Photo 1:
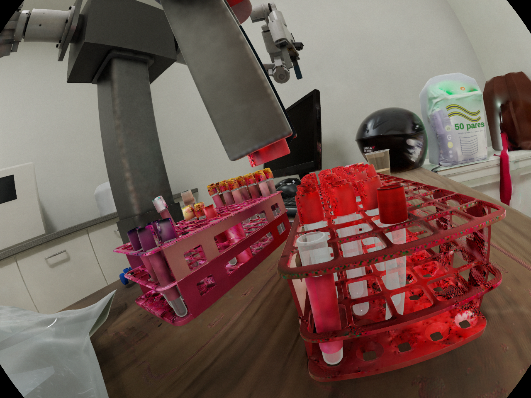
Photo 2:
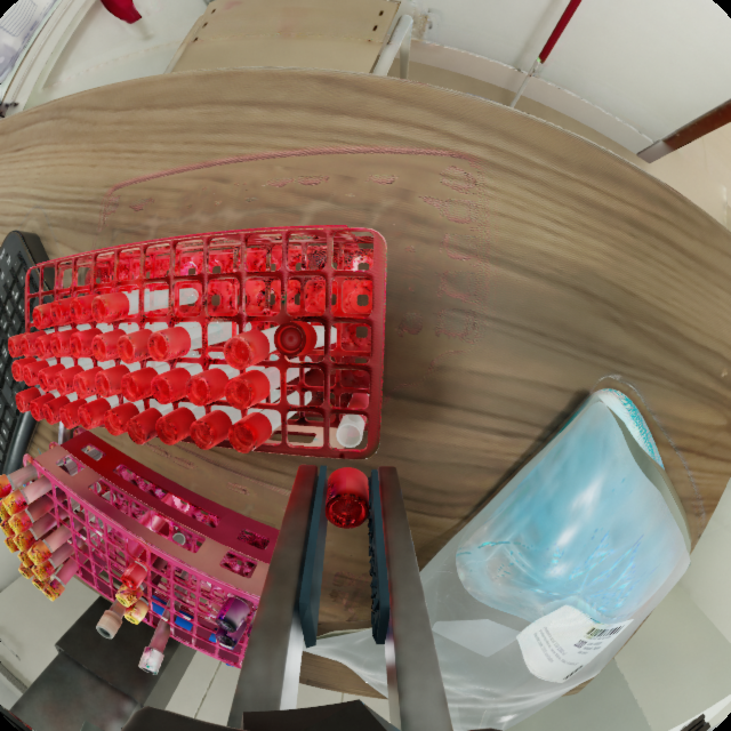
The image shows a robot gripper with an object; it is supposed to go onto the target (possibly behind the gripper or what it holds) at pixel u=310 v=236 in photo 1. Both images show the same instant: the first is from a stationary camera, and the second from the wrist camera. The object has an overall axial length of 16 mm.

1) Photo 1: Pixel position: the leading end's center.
(271, 160)
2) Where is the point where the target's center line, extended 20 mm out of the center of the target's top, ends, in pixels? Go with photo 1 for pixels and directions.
(298, 185)
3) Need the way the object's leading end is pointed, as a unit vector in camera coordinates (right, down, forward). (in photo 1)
[0.36, 0.92, 0.18]
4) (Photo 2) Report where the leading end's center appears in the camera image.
(348, 484)
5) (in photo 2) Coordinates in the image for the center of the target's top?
(349, 435)
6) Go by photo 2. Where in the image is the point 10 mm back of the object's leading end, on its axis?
(347, 501)
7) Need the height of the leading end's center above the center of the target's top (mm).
30.9
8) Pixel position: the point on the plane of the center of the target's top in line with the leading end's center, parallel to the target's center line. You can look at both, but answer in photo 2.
(355, 450)
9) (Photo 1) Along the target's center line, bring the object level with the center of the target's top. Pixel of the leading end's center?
(292, 243)
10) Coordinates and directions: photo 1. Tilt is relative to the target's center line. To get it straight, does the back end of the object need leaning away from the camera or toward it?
Away from the camera
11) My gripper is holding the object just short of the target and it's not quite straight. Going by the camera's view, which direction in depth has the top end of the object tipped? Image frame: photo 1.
Toward the camera
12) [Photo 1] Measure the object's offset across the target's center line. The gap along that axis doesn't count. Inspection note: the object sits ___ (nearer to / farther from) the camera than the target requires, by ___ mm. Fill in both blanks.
Nearer to, 1.9 mm
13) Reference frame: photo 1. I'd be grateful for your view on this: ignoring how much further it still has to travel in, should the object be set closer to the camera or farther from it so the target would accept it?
farther
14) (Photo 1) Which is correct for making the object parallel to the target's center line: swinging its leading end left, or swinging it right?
left
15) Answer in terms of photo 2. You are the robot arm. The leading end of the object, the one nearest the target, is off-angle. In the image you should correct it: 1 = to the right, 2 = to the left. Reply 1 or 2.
1
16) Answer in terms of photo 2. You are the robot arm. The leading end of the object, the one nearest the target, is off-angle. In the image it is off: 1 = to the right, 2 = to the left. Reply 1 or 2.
2
